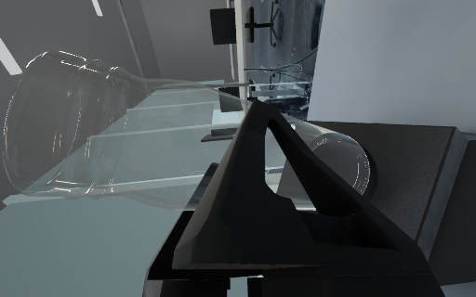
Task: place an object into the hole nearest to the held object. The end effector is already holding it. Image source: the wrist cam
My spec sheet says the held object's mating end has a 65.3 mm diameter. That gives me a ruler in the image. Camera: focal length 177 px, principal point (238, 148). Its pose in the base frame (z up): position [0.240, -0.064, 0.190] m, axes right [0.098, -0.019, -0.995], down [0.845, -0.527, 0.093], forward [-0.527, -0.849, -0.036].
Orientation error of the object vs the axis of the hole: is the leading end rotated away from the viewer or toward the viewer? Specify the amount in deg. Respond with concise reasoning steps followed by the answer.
Leading end at (329, 170)
50 mm back along its center line: (286, 163)
If it were straight, that would be at (288, 160)
The difference has a component of 2.0 px away from the viewer
At about 1.01 px/mm, that's 2.0 / 1.01 = 2.0 mm
Its rear end leans asin(2.0 / 50) = 2° that way, so its leading end points toward the viewer
Answer: toward, 2°

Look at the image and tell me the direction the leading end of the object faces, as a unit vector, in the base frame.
[-0.02, -0.49, -0.87]

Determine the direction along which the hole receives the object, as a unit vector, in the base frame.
[0.00, -0.55, -0.84]

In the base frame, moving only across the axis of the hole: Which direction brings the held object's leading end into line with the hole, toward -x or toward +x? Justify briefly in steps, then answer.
Move toward the bottom of the picture ≈ 3.0 mm, along [0.80, -0.50, 0.33]
Move away from the viewer ≈ 0.3 mm, along [-0.60, -0.67, 0.44]
x: 3.0 × 0.8 + 0.3 × -0.6 = 2.2 mm
Answer: +x

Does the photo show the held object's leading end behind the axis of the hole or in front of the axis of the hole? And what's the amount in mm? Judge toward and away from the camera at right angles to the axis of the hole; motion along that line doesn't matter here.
in front, 0.3 mm

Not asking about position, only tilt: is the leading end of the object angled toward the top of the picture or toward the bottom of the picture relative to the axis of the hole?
up

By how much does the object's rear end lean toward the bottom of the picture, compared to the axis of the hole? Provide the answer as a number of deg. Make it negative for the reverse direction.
3

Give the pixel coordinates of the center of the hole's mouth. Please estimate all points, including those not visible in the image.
(333, 175)

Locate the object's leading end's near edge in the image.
(369, 180)

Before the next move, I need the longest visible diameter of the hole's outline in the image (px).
76 px

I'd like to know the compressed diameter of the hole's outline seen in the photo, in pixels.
74 px

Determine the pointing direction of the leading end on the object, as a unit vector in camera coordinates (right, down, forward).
[0.87, 0.17, 0.46]

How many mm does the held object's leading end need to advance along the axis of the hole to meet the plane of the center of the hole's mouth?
8.6 mm

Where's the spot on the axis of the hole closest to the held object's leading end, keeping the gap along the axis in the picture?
(328, 173)

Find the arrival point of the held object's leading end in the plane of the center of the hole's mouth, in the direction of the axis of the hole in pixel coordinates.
(334, 171)
